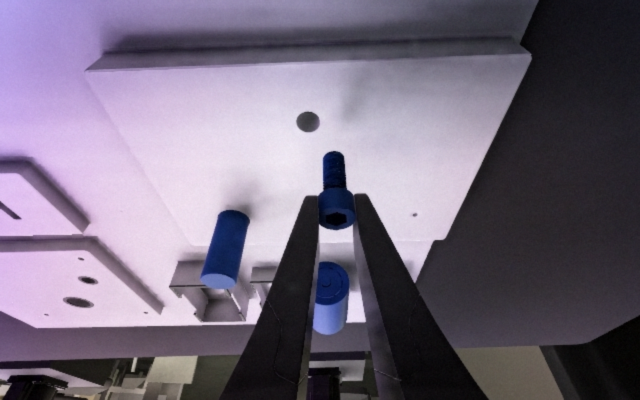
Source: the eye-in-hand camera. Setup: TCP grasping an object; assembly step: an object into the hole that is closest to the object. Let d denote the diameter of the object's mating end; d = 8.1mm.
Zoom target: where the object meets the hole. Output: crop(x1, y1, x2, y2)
crop(250, 80, 400, 230)
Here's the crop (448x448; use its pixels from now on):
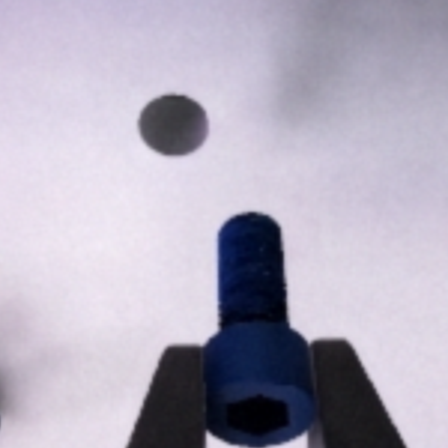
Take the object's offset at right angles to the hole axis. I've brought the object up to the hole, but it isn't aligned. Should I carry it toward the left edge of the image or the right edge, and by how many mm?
The left edge, 9.4 mm
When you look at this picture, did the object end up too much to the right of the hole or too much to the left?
right
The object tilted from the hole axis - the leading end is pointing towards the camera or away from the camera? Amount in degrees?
towards, 2.8°
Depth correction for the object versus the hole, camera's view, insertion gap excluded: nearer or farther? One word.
nearer
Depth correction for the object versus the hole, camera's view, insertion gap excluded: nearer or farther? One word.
nearer
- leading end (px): (249, 233)
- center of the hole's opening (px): (174, 126)
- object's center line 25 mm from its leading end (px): (257, 390)
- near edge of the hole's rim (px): (172, 94)
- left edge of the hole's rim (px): (139, 126)
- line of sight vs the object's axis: 42.1°
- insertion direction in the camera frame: [-0.01, -0.74, 0.68]
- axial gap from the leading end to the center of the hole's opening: 12.3 mm
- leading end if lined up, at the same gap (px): (172, 183)
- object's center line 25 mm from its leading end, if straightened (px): (257, 383)
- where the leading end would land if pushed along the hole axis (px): (245, 175)
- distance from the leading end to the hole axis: 12.2 mm
